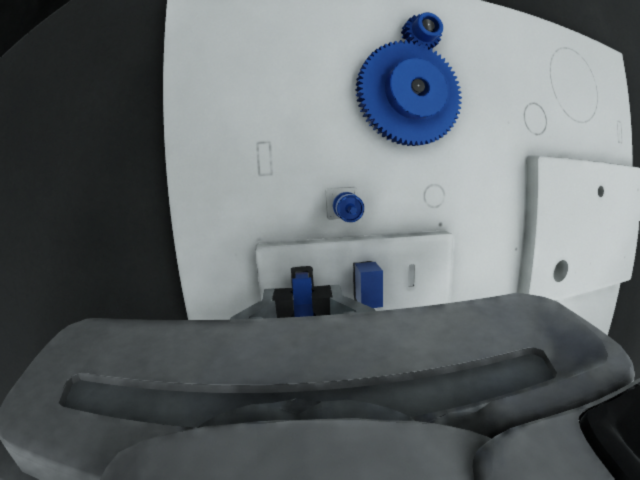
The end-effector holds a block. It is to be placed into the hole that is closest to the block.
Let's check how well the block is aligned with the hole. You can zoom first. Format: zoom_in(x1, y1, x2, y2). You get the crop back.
zoom_in(260, 240, 360, 340)
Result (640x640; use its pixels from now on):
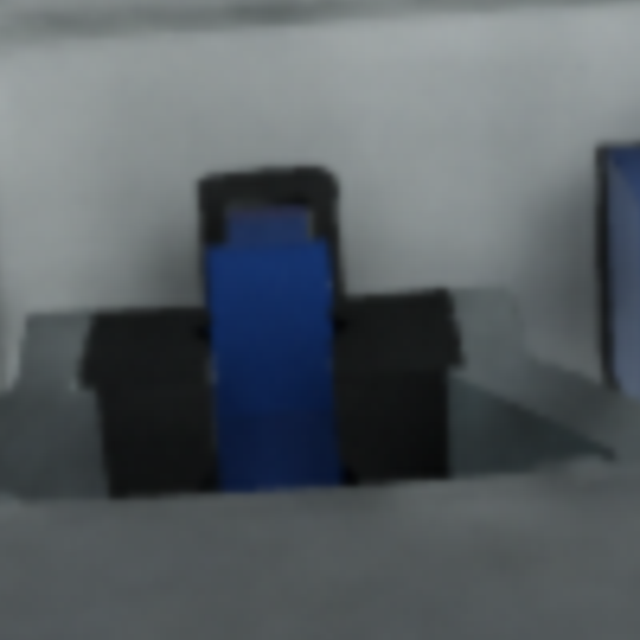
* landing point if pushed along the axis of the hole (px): x=272, y=283
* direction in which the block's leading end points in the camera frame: [-0.06, -0.32, 0.94]

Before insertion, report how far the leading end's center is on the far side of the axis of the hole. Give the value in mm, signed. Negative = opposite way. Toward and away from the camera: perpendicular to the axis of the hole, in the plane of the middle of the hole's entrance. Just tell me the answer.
-2
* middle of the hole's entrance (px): x=274, y=300

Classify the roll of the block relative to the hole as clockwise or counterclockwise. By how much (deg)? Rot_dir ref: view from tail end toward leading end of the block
0 degrees
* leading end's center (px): x=274, y=305
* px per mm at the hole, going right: 11.3

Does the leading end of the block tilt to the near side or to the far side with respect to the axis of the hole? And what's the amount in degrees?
near side, 7 degrees

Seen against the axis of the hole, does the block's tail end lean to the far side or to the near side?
far side
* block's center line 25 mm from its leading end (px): x=279, y=457
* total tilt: 7 degrees
